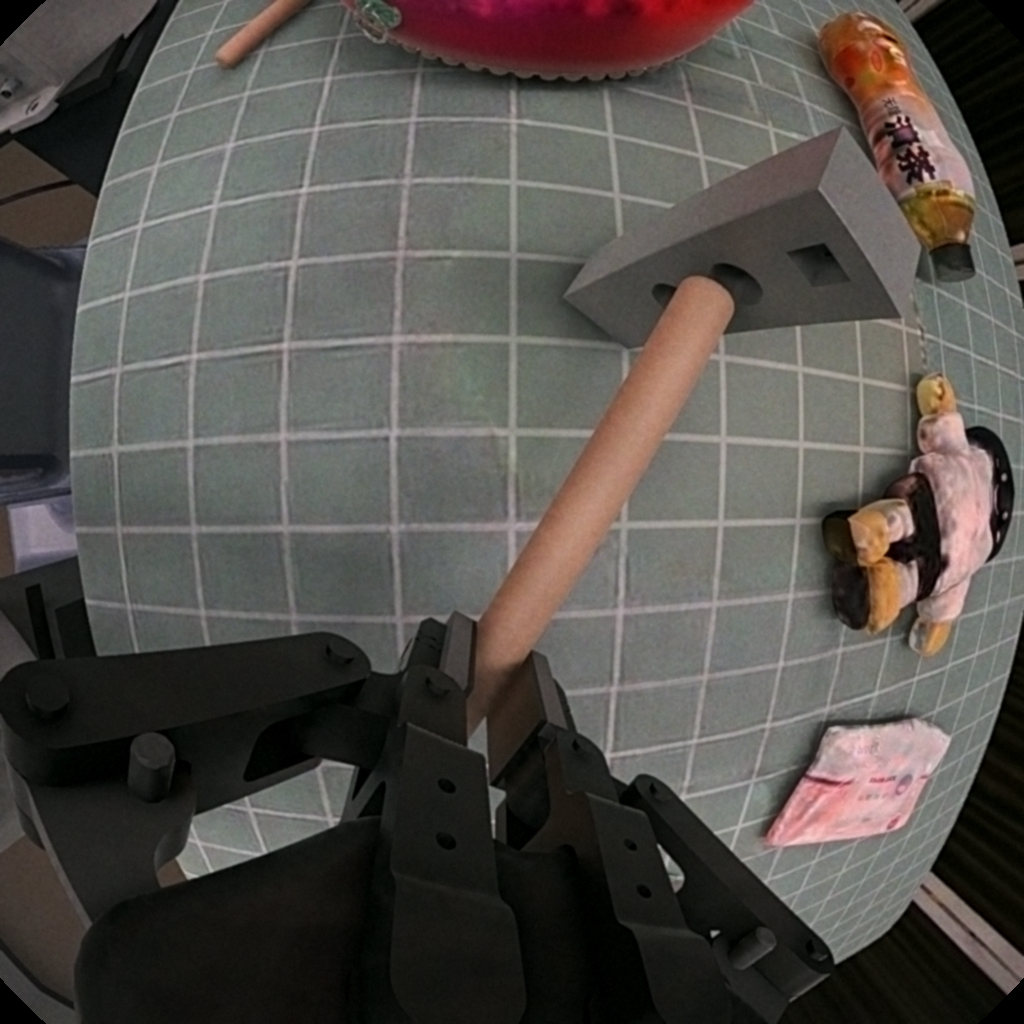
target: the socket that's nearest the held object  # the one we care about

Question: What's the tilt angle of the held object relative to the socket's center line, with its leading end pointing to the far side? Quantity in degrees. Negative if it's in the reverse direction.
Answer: -5
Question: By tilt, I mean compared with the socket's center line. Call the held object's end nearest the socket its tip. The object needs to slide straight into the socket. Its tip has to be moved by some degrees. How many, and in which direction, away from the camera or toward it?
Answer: 5 degrees, away from the camera.
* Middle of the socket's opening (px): (735, 284)
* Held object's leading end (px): (711, 289)
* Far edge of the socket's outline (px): (727, 298)
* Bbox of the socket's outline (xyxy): [708, 262, 763, 305]
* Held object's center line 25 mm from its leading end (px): (669, 364)
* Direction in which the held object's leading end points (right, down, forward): [0.51, -0.85, -0.12]
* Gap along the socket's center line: 6 mm
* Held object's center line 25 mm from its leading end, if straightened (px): (670, 361)
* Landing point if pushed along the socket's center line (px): (720, 275)
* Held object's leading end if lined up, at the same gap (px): (727, 299)
